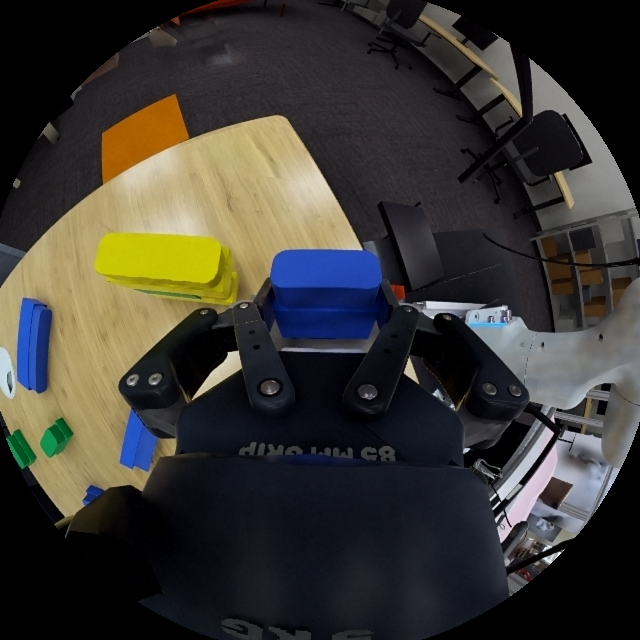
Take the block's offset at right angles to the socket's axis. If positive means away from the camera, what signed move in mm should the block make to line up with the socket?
+4 mm
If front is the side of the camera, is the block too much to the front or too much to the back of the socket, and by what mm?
Too much to the front, 4 mm.
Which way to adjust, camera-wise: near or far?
Far.
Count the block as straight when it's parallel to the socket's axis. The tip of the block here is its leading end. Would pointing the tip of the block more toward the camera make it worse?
No
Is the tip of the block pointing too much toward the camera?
No
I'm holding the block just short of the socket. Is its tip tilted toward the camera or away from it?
Away from the camera.
